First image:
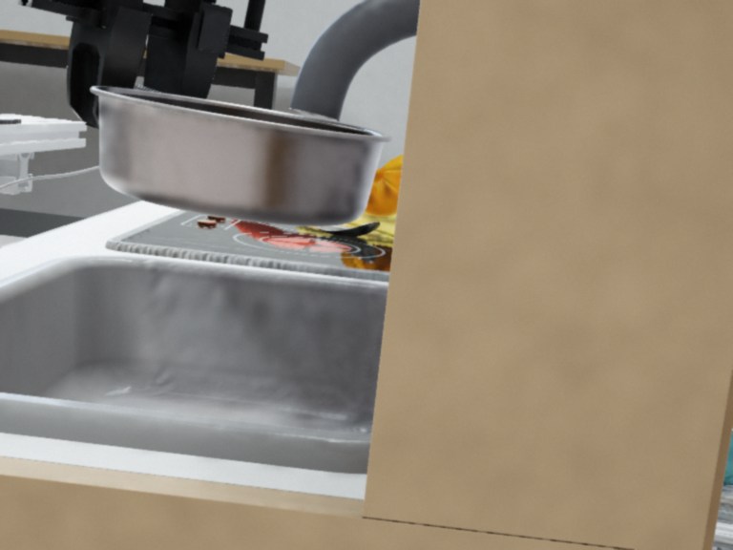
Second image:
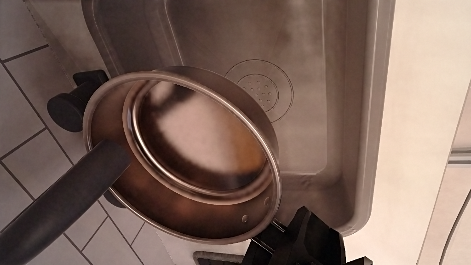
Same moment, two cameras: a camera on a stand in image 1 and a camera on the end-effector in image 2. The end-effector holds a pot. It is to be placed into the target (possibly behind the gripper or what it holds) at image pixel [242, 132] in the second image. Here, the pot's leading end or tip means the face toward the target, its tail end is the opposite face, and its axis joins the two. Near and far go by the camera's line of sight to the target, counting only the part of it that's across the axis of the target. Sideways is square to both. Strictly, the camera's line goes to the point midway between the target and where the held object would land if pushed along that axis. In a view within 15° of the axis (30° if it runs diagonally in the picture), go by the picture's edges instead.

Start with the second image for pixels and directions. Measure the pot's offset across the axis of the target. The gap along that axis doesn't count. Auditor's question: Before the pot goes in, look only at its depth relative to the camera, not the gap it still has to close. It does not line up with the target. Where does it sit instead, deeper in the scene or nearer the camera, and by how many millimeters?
Nearer the camera, 17.9 mm
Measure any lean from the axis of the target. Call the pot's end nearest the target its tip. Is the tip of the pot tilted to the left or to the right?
The tip is tilted to the right.
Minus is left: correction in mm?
21.7 mm
